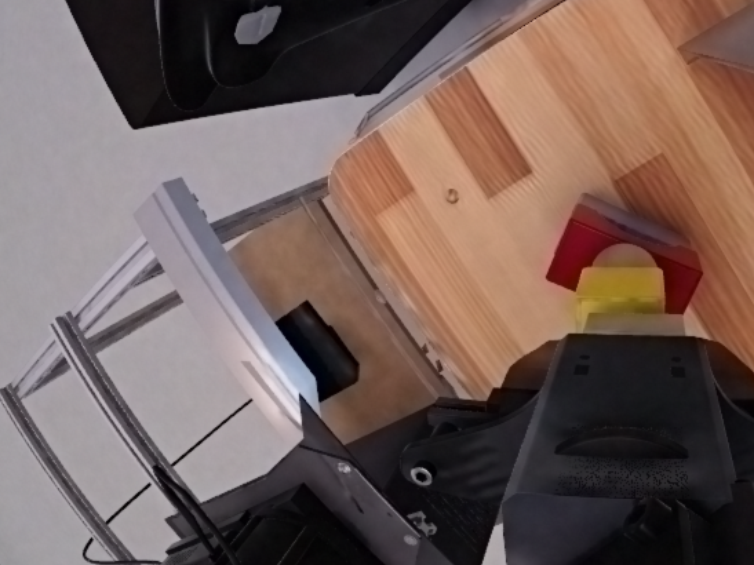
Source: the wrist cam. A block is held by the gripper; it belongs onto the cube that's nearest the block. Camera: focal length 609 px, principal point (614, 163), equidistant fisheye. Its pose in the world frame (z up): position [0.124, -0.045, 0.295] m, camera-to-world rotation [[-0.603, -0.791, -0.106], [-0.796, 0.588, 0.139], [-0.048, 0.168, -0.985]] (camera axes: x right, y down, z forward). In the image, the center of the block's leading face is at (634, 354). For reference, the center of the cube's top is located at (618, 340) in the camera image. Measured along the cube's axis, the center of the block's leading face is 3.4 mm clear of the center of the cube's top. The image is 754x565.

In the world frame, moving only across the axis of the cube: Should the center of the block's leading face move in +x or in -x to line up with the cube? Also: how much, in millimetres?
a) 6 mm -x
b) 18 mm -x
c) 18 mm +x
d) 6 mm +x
d

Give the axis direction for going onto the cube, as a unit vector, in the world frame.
[0.00, 0.00, -1.00]

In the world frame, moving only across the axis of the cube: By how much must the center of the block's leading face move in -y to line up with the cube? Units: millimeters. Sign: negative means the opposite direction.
-2

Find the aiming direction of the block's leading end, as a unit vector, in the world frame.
[-0.01, 0.01, -1.00]

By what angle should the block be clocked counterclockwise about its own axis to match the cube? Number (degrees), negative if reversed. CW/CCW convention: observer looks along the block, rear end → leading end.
0

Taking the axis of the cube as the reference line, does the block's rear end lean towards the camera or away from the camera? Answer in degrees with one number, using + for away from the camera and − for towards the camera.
-1

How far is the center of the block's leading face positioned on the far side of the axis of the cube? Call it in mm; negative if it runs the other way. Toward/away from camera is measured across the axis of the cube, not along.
3

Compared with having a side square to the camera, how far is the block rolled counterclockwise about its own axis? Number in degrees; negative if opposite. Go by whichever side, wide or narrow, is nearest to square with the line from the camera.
1

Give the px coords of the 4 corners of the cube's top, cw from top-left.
(574, 297), (664, 299), (660, 380), (576, 378)

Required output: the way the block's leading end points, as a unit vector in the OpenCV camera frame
[0.04, -0.15, 0.99]

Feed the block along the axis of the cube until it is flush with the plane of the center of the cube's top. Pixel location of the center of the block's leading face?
(634, 350)
